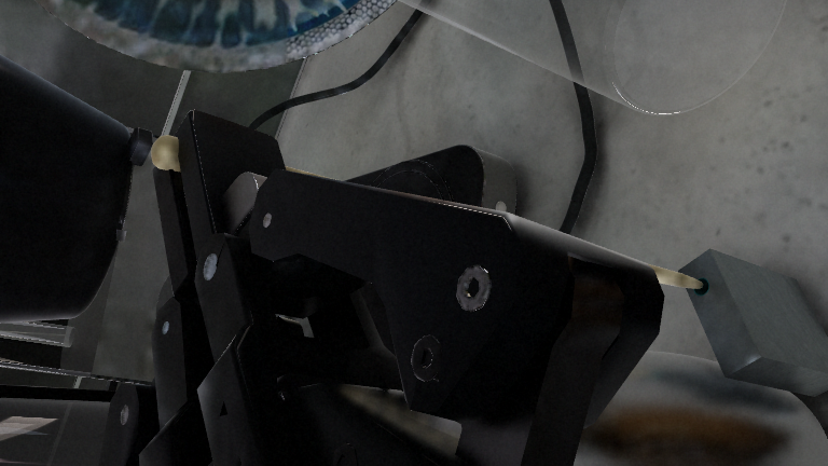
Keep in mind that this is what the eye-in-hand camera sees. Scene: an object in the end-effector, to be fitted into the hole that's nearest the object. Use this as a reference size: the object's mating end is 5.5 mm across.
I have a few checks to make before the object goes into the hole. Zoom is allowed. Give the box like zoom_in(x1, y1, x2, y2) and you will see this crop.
zoom_in(640, 220, 750, 330)
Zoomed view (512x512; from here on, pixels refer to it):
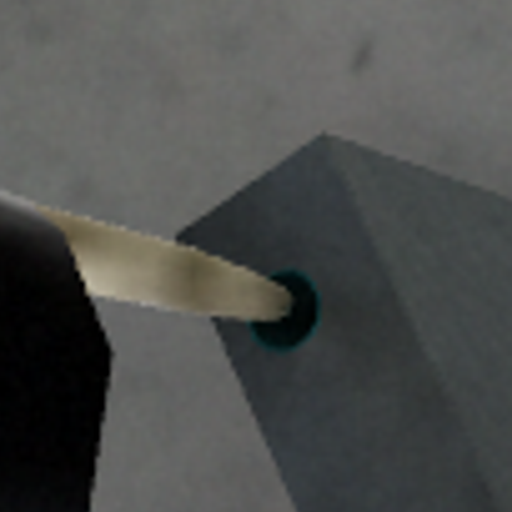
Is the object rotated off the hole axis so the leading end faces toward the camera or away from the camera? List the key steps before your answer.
Leading end at [282, 303]
20 mm back along its center line: [156, 272]
If it were straight, that would be at [128, 255]
The difference has a component of 30.2 px toward the camera
At about 10.35 px/mm, that's 30.2 / 10.35 = 2.9 mm
Its tail end leans asin(2.9 / 20) = 8° that way, so its leading end points away from the camera
=> away
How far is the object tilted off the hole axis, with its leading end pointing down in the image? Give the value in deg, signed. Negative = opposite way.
-2
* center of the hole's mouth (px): [284, 311]
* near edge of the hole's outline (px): [316, 321]
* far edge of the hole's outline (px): [252, 301]
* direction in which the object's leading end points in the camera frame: [0.73, 0.16, 0.67]
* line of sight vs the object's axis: 29 deg
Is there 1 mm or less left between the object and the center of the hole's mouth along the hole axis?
yes
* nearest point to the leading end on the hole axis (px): [279, 309]
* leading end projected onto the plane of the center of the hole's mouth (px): [286, 305]
